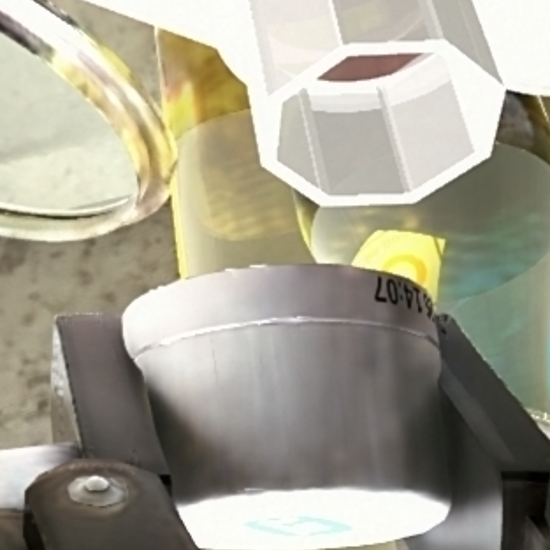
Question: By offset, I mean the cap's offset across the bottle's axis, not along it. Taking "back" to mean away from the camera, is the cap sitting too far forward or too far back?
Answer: too far back
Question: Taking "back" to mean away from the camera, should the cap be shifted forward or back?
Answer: forward
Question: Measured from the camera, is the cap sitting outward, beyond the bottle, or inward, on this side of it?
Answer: Outward
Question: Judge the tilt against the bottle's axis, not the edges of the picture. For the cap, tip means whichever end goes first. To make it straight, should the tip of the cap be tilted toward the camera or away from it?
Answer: The tip should be tilted 21° away from the camera.
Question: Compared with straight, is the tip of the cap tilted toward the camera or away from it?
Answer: The tip is tilted 21° toward the camera.
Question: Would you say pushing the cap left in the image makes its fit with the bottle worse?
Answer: Yes
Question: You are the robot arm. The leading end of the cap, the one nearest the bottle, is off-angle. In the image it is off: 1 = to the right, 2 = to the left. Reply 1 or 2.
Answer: 1
